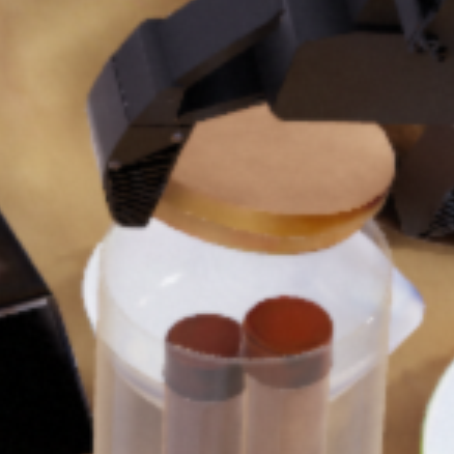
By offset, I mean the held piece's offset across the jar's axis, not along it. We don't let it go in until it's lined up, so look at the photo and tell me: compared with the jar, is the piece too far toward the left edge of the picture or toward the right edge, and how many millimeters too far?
Toward the left edge, 6.0 mm
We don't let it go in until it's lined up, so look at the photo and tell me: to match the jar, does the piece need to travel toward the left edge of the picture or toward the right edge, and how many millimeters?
Toward the right edge, 6.0 mm
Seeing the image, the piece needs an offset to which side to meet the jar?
The right
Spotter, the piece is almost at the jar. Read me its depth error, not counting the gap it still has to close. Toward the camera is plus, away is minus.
-10.9 mm
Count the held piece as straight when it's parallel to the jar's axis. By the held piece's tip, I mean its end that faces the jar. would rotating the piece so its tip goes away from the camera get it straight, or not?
yes
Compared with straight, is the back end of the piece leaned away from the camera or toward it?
Away from the camera
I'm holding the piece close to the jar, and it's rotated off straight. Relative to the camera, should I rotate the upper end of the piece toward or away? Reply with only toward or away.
toward
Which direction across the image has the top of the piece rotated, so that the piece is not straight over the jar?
Right
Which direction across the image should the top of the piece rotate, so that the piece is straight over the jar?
Left
